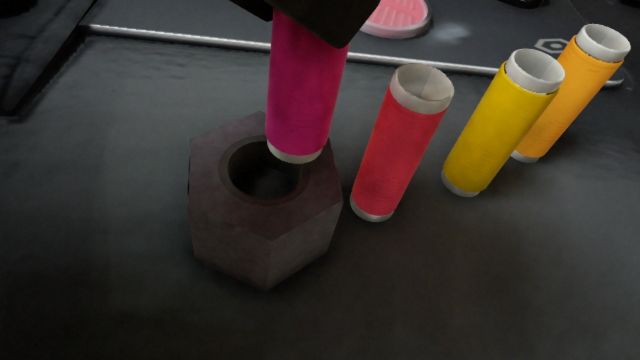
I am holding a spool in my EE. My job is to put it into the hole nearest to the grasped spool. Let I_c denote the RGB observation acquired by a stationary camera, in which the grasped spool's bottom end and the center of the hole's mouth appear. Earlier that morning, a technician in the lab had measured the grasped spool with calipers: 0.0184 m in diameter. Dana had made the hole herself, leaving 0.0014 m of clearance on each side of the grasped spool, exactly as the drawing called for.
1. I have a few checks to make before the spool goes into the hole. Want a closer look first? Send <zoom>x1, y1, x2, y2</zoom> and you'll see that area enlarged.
<zoom>140, 0, 400, 260</zoom>
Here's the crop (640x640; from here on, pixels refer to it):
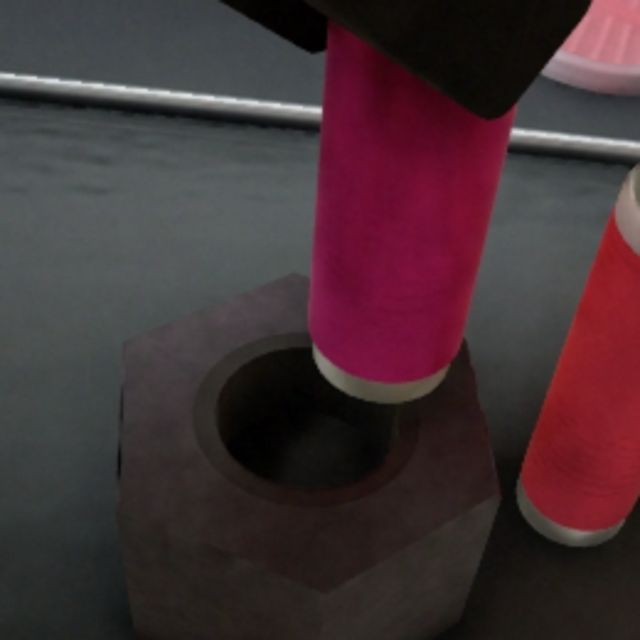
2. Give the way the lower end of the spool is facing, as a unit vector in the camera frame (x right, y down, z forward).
[-0.15, 0.61, 0.77]
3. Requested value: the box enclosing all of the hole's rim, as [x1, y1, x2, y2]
[215, 347, 399, 488]
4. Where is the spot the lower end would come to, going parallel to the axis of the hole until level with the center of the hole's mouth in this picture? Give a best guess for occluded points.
[380, 358]
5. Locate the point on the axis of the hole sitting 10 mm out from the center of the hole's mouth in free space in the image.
[313, 356]
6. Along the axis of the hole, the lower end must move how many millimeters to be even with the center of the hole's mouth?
1 mm
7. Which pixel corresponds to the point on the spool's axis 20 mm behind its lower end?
[400, 227]
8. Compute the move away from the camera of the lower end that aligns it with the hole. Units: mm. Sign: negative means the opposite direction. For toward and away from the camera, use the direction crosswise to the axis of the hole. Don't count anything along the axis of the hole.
-10
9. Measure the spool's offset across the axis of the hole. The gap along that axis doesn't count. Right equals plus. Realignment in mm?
-8 mm
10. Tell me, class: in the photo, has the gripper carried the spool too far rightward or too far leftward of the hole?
It has carried it too far rightward.
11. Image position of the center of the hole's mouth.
[308, 414]
